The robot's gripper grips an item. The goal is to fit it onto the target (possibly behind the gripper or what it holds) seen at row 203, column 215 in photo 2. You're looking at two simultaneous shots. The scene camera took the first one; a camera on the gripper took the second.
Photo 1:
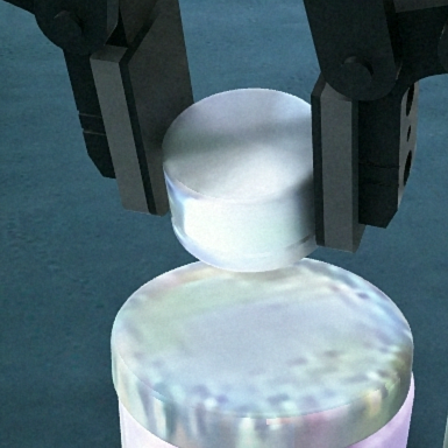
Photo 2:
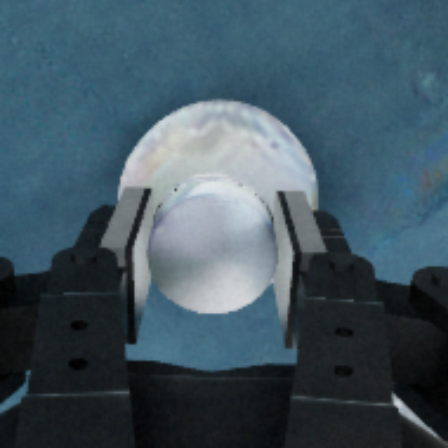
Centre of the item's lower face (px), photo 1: x=254, y=216
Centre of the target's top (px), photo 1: x=259, y=320
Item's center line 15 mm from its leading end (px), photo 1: x=248, y=155
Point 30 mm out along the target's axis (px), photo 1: x=263, y=185
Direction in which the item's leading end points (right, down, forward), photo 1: [0.00, 0.72, 0.69]
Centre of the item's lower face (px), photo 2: x=213, y=227
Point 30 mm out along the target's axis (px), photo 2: x=215, y=212
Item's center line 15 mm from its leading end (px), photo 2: x=212, y=251
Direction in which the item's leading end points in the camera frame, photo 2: [0.04, -0.28, 0.96]
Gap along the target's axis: 25.5 mm
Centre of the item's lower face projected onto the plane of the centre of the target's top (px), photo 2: x=213, y=218
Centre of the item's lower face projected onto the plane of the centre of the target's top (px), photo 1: x=250, y=330
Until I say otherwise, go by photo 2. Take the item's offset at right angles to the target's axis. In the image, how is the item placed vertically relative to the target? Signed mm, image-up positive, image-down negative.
-4.2 mm
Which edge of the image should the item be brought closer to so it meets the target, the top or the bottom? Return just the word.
top
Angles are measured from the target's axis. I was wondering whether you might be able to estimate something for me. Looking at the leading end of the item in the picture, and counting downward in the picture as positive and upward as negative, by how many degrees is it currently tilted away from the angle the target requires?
-16°
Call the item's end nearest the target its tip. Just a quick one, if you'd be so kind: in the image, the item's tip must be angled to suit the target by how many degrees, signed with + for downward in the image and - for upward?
+16°
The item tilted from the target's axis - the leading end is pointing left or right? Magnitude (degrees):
Right, 1°
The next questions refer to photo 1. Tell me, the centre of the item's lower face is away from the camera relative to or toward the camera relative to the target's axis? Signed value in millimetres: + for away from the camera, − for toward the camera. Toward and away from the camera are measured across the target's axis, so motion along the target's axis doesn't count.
-3.9
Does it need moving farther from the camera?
Yes.
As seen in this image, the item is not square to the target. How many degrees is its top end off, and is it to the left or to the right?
5 degrees, to the left
